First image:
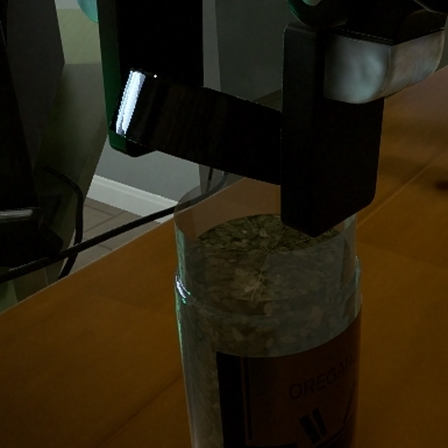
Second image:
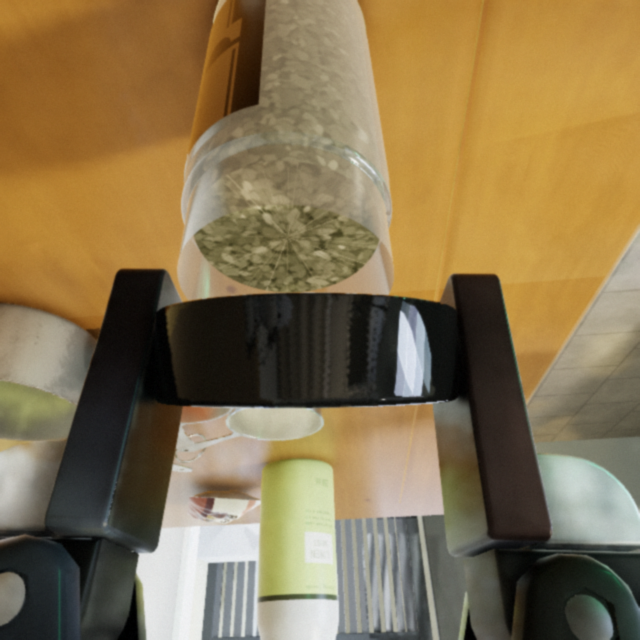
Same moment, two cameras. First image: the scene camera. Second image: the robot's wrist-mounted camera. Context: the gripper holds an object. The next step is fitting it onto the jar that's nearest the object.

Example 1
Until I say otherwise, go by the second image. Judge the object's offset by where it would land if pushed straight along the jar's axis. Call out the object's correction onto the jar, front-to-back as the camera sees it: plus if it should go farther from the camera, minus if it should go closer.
+8 mm
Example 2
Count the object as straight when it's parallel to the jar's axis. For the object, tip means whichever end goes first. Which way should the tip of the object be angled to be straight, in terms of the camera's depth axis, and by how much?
Away from the camera, 26.6°
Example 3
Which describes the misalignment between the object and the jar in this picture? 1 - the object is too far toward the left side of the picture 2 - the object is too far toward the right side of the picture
2
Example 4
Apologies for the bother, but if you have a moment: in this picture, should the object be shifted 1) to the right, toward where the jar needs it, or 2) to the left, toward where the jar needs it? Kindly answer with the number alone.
2
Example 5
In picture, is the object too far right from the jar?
Yes
